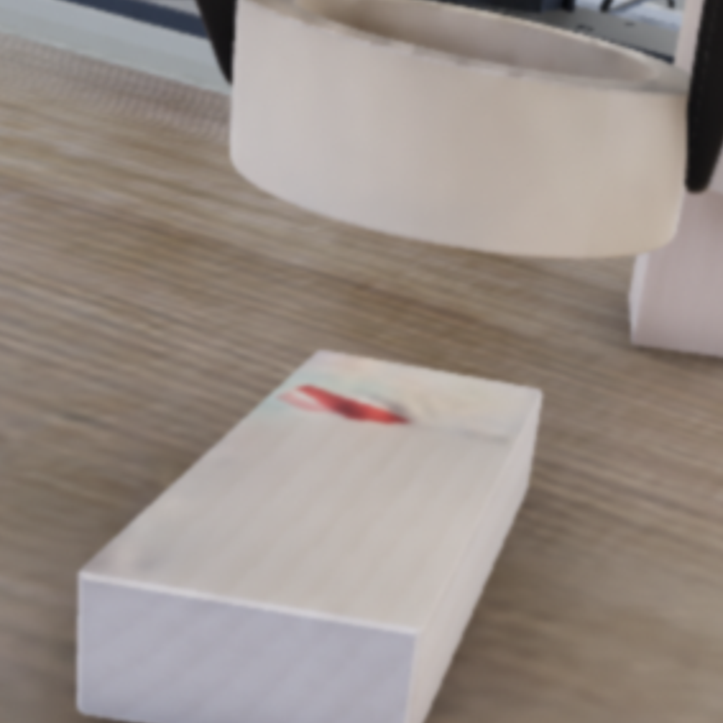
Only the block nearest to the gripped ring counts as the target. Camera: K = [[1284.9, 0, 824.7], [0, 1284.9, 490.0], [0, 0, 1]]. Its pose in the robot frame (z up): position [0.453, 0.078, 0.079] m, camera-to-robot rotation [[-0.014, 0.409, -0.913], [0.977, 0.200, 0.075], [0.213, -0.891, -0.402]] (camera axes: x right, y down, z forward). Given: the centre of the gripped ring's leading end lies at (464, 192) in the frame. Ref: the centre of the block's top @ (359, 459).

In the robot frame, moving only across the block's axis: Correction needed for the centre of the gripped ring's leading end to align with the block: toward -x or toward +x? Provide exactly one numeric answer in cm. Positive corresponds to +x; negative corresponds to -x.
0.05

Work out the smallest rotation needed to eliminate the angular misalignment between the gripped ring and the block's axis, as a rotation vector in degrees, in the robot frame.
[1, 1, 0]

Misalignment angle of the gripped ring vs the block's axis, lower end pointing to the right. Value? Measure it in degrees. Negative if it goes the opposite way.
-1

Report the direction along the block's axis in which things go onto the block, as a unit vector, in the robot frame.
[0.00, 0.00, -1.00]

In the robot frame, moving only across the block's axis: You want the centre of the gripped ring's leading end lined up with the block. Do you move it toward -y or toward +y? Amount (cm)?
-y, 0.80 cm

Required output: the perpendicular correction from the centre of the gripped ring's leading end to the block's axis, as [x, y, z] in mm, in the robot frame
[0.5, -8.0, 0.0]

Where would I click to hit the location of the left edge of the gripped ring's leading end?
(232, 153)

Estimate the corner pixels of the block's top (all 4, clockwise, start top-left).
(70, 570), (315, 343), (546, 388), (424, 630)

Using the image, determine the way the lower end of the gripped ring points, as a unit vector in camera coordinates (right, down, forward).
[-0.23, 0.89, 0.39]

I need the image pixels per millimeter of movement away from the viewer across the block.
4.0

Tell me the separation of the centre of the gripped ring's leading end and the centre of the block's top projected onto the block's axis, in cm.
3.07 cm

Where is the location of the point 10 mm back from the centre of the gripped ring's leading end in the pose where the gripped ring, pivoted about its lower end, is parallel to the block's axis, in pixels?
(475, 89)

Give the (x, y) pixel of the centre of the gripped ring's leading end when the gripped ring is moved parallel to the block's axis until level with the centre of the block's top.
(435, 472)
